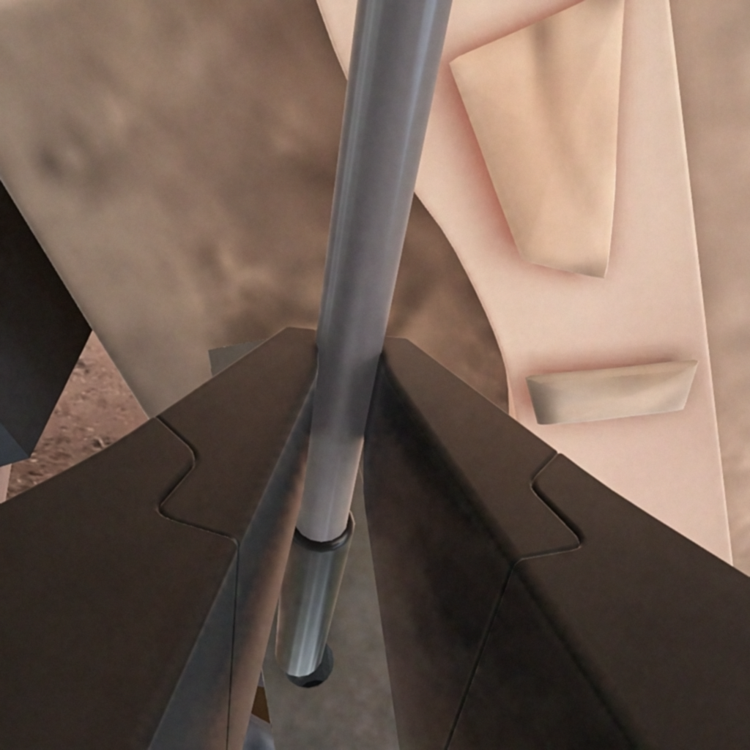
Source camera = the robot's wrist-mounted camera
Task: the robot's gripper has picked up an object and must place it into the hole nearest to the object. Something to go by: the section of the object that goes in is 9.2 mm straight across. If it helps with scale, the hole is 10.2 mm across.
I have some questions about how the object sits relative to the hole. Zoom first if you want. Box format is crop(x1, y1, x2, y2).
crop(150, 480, 420, 750)
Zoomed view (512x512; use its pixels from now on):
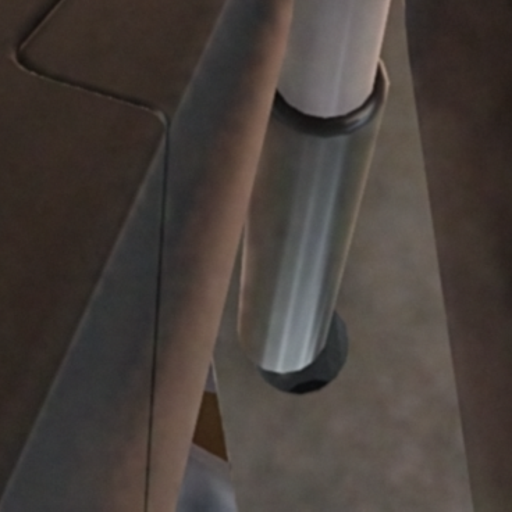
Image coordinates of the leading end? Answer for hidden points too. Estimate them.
[281, 336]
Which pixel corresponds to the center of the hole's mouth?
[300, 344]
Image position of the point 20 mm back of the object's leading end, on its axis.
[298, 230]
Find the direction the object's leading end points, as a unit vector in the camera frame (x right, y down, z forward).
[-0.14, 0.69, 0.71]
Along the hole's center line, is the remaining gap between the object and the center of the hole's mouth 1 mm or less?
No
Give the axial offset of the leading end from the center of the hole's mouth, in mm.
20
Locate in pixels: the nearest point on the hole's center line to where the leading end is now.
[287, 273]
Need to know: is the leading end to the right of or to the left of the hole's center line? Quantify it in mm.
2 mm left
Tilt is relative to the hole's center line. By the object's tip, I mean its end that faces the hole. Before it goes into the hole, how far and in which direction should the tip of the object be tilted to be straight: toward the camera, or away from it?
4.1° away from the camera
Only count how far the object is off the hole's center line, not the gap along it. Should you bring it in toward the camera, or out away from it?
Out away from it
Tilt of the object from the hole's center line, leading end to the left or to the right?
Left
